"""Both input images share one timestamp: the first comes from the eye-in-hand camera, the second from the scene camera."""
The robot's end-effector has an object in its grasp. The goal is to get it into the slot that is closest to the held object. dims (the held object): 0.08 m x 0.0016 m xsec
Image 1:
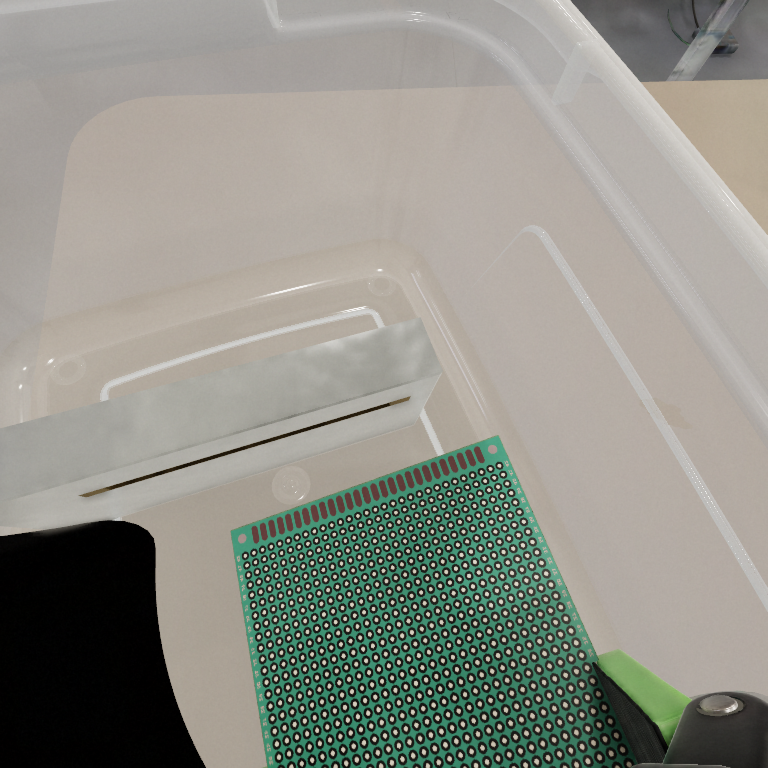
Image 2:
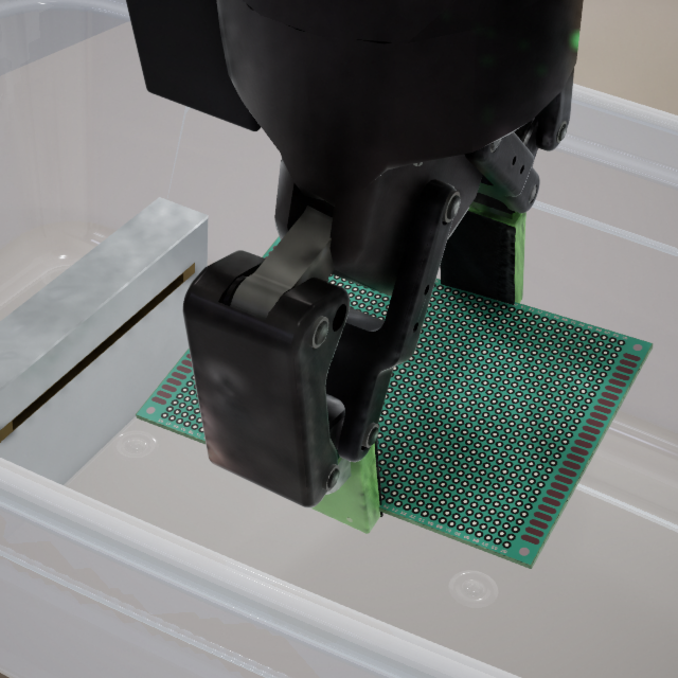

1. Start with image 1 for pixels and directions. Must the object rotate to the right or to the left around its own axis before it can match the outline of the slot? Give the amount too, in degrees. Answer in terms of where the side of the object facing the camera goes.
right, 13°

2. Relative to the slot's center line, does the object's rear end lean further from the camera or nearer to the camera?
nearer

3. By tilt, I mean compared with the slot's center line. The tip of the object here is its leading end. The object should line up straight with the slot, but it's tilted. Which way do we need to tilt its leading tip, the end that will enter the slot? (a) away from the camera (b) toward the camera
b

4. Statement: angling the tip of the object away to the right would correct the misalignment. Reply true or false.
false

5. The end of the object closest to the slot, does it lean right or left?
It leans right.
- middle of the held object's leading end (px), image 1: (363, 483)
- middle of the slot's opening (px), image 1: (257, 443)
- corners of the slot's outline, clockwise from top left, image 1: (103, 488), (391, 402), (390, 405), (110, 489)
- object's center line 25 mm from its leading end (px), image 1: (390, 576)
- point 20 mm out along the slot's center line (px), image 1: (274, 512)
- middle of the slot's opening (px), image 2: (104, 346)
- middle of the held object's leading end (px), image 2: (212, 320)
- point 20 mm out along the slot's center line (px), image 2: (162, 370)
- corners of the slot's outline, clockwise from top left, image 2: (12, 420), (183, 272), (183, 281), (12, 430)
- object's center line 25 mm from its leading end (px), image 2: (284, 344)
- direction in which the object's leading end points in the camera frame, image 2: [-0.86, -0.29, 0.42]
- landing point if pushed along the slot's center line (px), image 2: (154, 296)
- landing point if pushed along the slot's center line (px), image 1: (342, 416)
